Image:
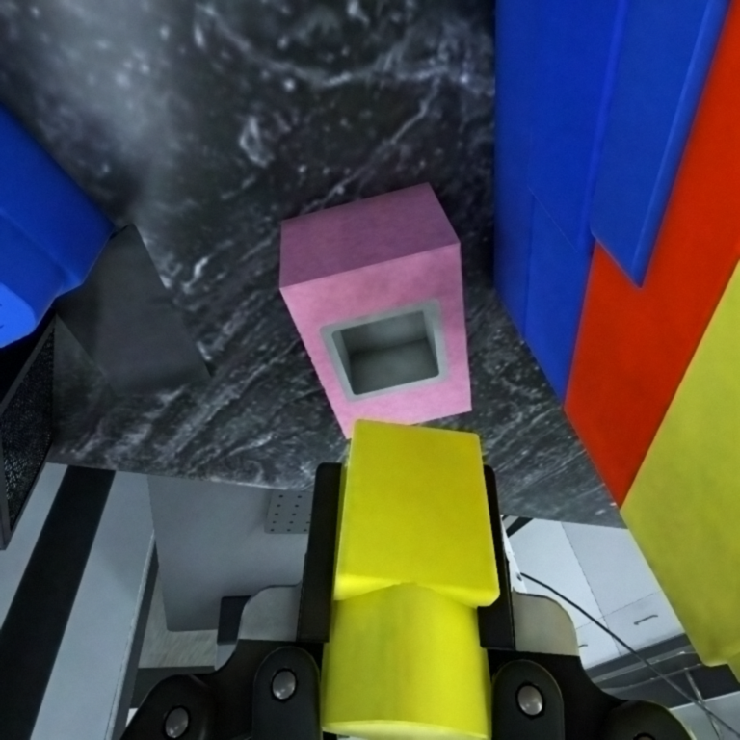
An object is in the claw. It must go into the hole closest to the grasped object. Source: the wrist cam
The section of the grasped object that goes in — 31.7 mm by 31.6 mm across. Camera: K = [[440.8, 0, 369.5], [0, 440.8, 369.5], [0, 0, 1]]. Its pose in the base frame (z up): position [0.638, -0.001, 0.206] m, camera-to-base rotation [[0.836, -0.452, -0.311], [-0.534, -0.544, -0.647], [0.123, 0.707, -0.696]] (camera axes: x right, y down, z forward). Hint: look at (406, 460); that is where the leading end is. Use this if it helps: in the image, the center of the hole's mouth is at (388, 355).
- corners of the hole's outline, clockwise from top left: (330, 332), (430, 307), (439, 375), (354, 395)
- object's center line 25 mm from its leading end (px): (406, 551)
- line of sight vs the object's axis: 57°
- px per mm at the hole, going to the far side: 1.9
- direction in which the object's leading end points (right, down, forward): [0.07, -0.71, 0.70]
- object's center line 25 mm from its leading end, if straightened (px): (426, 551)
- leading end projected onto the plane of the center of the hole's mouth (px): (379, 333)
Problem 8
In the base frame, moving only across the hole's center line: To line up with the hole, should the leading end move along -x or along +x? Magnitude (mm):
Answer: 2.9 mm -x
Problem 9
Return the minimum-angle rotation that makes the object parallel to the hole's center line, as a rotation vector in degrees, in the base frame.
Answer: [6, 9, 0]
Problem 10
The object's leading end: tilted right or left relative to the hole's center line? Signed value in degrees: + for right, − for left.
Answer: 11
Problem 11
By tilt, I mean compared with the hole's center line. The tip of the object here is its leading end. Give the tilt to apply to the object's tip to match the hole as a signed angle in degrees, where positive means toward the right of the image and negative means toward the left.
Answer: -11°
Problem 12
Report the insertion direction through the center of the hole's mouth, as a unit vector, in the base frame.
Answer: [0.00, 0.00, -1.00]
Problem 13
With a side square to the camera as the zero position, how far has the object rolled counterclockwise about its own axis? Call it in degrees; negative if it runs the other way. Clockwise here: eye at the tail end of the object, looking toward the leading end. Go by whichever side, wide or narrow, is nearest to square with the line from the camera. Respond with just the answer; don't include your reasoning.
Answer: -10
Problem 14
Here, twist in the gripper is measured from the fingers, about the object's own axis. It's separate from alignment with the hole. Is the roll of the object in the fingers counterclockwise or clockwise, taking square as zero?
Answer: clockwise
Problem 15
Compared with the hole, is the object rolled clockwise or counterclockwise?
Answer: clockwise
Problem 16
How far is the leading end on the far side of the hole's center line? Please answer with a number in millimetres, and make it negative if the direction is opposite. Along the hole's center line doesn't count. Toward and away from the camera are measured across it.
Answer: -11.6
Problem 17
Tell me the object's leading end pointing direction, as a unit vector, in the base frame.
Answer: [0.16, -0.10, -0.98]
